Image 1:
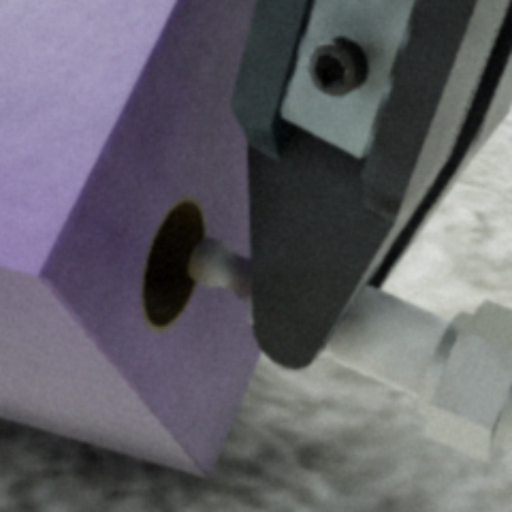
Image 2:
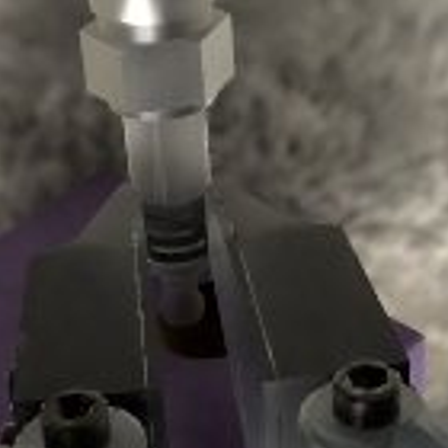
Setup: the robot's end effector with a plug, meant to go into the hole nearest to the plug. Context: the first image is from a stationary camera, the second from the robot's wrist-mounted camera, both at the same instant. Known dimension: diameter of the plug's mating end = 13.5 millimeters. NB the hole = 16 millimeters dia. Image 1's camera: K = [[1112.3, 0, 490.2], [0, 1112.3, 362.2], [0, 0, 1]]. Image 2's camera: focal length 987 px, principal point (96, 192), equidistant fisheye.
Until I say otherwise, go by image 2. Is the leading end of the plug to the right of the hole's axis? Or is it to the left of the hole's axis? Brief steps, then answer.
Leading end at (182, 314), hole at (212, 318)
Gap along the axis ≈ 1.4 mm
Pushed straight in, it lands at (184, 321)
Its miss has a component of 27.7 px left
Scale that way ≈ 6.98 px/mm
Offset = 27.7 / 6.98 = 4.0 mm
So: left
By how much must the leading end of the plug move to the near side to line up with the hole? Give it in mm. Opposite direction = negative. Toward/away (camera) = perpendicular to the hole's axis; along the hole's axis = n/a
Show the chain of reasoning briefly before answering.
Image 2: leading end at (182, 314), hole at (212, 318)
Image 1: leading end at (200, 257), hole at (175, 264)
Let g be the gap along the axis, d the offset away from image 2's camera, and s the offset to the right in image 2
s ≈ -4.0 mm
In image 2 it looks 1.4 mm out along the axis: 0.73 g + 0.68 d + 0.01 s = 1.4
In image 1 it looks -1.7 mm across the axis (down is positive): 0.85 d + 0.53 s = -1.7
Solving: g = 1.5 mm, d = 0.5 mm
So: 0.5
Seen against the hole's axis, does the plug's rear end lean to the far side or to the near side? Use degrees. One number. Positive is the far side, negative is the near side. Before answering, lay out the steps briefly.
Leading end at (182, 314)
30 mm back along its center line: (165, 125)
If it were straight, that would be at (143, 140)
The difference has a component of 11.8 px to the far side
At about 4.21 px/mm, that's 11.8 / 4.21 = 2.8 mm
Its rear end leans asin(2.8 / 30) = 5° that way, so its leading end points to the near side
So: 5
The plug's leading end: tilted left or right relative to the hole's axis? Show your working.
Leading end at (182, 314)
30 mm back along its center line: (165, 125)
If it were straight, that would be at (143, 140)
The difference has a component of 24.1 px right
At about 7.96 px/mm, that's 24.1 / 7.96 = 3.0 mm
Its rear end leans asin(3.0 / 30) = 6° that way, so its leading end points left
So: left
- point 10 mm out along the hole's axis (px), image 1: (250, 285)
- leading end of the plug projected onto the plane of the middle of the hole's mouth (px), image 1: (189, 254)
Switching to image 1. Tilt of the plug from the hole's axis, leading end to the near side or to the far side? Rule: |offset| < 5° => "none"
none
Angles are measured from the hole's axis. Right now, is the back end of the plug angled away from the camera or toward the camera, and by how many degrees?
Toward the camera, 2 degrees
